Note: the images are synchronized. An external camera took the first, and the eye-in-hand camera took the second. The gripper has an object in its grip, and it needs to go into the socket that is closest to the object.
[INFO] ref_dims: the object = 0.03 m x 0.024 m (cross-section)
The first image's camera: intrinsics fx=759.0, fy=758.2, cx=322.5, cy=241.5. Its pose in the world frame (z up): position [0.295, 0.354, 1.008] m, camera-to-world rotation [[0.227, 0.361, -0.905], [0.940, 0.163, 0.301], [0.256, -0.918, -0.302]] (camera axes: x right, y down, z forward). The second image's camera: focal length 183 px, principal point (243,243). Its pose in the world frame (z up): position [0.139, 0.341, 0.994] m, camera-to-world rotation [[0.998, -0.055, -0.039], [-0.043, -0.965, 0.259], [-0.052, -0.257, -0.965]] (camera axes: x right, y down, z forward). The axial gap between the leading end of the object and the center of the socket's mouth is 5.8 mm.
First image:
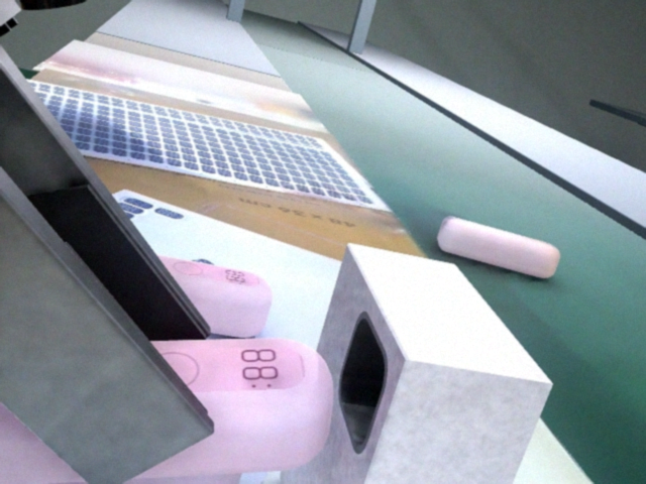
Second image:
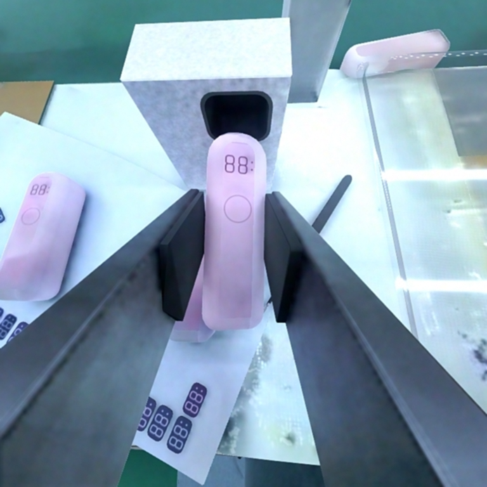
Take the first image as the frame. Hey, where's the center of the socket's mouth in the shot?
(360,379)

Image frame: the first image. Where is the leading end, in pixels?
(330,400)

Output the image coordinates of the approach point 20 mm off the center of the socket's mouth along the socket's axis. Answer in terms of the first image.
(284,367)

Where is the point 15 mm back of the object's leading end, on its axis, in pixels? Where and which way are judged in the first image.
(271,402)

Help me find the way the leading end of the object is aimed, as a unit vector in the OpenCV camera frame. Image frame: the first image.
[0.99, -0.01, 0.16]

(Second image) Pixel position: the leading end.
(236,141)

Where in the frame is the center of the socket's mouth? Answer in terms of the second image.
(237,120)

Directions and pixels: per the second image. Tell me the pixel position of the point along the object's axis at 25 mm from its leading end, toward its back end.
(235,187)

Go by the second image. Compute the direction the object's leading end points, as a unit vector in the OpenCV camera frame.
[0.03, -1.00, 0.05]

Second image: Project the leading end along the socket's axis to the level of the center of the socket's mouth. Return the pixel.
(237,132)

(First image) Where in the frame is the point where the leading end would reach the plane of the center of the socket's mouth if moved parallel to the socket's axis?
(352,403)

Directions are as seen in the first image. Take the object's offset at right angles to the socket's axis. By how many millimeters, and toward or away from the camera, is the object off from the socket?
4 mm away from the camera.

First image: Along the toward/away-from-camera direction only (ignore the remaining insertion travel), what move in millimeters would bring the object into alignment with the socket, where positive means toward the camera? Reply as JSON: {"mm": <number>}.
{"mm": 4}

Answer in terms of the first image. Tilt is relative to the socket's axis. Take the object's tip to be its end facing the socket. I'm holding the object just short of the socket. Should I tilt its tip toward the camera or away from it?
Away from the camera.

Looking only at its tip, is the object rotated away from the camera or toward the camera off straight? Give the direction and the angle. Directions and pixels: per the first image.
Toward the camera, 6°

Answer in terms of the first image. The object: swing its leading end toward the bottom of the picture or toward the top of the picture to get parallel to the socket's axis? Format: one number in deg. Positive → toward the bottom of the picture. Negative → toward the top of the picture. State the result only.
11

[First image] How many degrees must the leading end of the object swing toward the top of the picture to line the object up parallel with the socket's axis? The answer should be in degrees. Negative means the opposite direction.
-11

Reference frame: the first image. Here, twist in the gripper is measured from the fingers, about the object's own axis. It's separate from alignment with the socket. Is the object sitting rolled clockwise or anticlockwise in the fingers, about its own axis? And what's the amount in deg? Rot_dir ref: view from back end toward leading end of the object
8 deg clockwise

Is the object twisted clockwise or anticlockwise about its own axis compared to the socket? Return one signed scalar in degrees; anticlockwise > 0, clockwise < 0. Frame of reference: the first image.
-13
